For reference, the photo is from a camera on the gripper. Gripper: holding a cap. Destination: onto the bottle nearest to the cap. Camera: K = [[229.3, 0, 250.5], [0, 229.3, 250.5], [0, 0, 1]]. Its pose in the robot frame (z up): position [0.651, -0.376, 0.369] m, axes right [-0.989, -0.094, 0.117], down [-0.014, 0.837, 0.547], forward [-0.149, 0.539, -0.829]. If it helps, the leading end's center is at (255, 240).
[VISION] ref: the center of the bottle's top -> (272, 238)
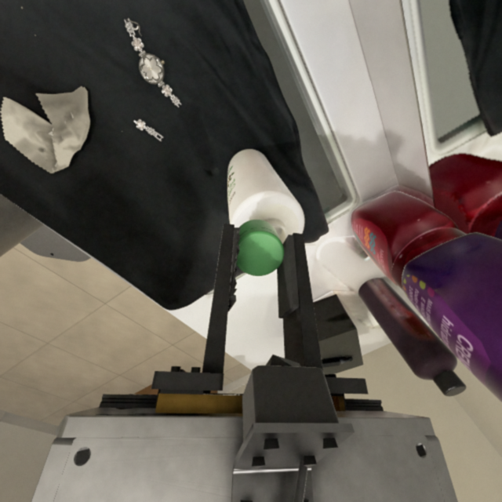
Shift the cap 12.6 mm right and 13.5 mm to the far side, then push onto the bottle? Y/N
No. Swing the cap's back end 8.8° to the far side, pivoting on its leading end. Then make that move, and push it straight on.
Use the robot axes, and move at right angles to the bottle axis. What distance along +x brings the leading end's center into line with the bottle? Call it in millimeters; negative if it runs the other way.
-16.9
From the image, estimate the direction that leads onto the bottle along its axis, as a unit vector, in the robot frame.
[0.00, 0.00, -1.00]
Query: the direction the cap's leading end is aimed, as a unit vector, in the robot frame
[-0.06, 0.14, -0.99]
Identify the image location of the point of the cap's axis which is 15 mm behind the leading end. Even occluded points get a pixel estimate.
(257, 248)
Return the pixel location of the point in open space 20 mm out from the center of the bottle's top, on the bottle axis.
(277, 251)
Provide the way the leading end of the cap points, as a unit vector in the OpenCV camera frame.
[-0.07, -0.42, 0.90]
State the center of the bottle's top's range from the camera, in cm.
18.9 cm
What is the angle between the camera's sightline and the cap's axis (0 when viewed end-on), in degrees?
22.9
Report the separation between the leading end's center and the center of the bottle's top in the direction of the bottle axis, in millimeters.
16.8
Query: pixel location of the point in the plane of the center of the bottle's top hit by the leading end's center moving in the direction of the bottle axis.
(253, 229)
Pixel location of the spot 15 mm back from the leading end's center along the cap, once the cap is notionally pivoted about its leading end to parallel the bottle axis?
(258, 251)
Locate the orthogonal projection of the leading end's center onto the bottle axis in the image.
(276, 249)
